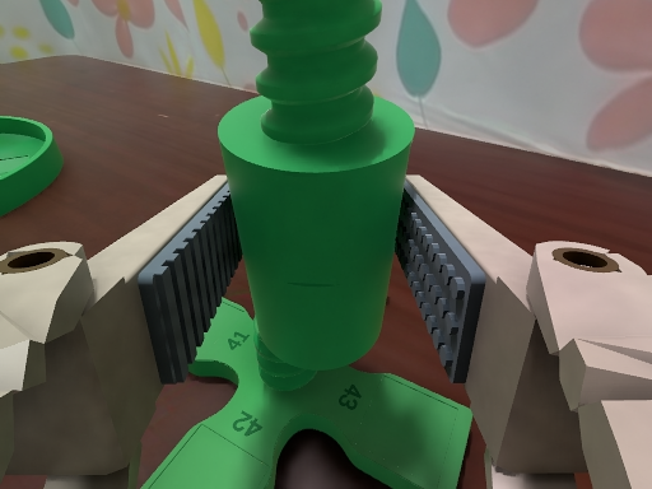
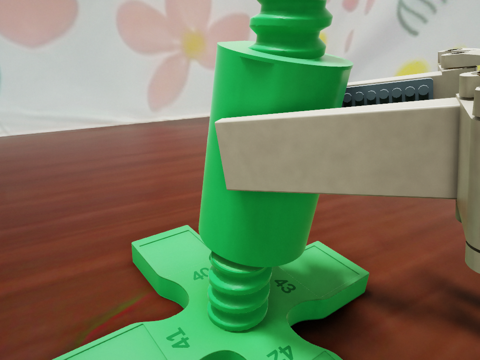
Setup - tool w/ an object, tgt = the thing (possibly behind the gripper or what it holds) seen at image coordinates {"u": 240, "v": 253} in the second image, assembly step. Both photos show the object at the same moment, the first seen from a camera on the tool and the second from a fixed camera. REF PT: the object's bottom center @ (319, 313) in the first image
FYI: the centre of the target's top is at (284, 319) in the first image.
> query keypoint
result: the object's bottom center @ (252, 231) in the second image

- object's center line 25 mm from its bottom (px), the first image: (319, 260)
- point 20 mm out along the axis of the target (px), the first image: (281, 276)
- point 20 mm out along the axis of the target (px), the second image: (244, 205)
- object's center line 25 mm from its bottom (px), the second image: (263, 173)
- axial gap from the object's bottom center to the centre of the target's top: 2.9 mm
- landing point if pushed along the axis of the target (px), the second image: (252, 237)
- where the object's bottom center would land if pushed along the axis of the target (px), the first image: (320, 319)
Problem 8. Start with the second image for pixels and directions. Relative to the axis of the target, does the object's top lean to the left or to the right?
right
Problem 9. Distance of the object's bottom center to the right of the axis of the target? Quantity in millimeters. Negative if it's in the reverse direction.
3.9
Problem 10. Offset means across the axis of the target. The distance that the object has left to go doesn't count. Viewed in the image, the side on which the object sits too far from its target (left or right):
Right
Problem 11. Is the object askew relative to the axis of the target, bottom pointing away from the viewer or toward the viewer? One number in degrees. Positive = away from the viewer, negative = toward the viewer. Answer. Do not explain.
2
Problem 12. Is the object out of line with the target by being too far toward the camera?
No
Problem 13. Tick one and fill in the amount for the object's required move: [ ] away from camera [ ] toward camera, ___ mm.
Toward camera, 11.4 mm
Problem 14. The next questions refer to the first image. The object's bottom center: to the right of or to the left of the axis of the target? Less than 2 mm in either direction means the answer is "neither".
right
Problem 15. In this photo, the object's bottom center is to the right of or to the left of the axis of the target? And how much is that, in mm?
12.0 mm right
